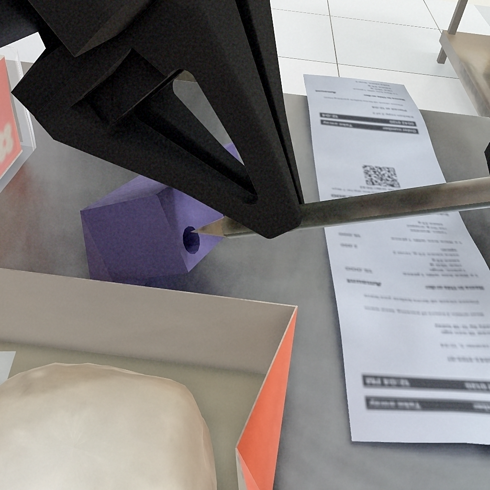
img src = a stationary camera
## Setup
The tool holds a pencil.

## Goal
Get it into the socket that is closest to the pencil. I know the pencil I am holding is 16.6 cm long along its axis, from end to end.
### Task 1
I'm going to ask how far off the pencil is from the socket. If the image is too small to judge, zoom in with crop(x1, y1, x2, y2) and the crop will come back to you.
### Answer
crop(140, 190, 250, 300)
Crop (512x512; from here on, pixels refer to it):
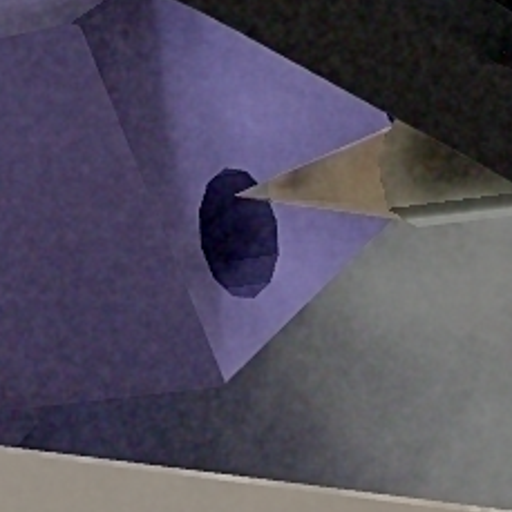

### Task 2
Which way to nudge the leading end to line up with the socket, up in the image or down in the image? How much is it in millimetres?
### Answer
down, 3.0 mm

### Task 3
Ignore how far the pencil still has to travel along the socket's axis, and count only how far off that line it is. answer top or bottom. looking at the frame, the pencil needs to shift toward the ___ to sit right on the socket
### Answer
bottom

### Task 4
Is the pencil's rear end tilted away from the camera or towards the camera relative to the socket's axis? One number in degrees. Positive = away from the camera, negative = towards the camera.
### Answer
0

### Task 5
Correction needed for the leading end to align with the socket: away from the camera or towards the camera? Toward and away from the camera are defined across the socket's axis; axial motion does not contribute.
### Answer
away

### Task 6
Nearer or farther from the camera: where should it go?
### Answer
farther

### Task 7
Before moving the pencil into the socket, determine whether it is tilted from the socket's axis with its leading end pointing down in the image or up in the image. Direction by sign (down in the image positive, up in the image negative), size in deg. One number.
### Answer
-1

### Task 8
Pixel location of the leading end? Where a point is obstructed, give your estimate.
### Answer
(233, 195)

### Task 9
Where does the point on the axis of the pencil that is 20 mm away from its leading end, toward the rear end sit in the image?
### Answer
(450, 166)

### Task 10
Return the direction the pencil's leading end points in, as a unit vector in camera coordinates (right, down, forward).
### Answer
[-0.86, 0.10, 0.50]

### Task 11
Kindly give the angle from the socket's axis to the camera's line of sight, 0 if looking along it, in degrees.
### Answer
54°

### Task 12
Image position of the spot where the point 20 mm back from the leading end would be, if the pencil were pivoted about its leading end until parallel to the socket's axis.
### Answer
(449, 161)

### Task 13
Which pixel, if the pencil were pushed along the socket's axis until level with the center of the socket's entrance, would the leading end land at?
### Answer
(222, 197)
